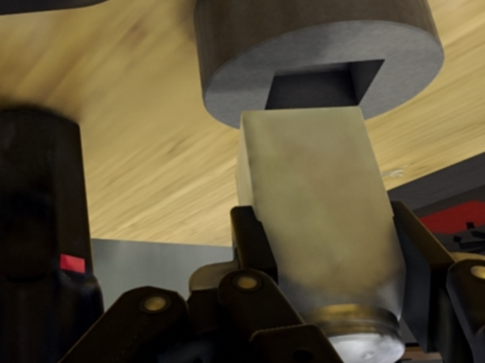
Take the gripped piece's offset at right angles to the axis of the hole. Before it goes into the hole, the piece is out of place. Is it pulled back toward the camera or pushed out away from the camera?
Pulled back
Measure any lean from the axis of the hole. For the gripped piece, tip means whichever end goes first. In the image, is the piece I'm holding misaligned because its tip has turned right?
No
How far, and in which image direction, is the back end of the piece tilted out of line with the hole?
2° to the right
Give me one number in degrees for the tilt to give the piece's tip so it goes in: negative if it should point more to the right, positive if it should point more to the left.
-2°
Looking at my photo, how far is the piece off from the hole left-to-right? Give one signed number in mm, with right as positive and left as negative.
-11.8 mm
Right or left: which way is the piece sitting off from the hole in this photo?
left
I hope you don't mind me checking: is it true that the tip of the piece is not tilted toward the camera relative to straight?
Yes
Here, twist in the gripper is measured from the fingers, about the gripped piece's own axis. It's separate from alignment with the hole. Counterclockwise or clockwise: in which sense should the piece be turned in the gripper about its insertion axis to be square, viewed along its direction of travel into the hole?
Counterclockwise
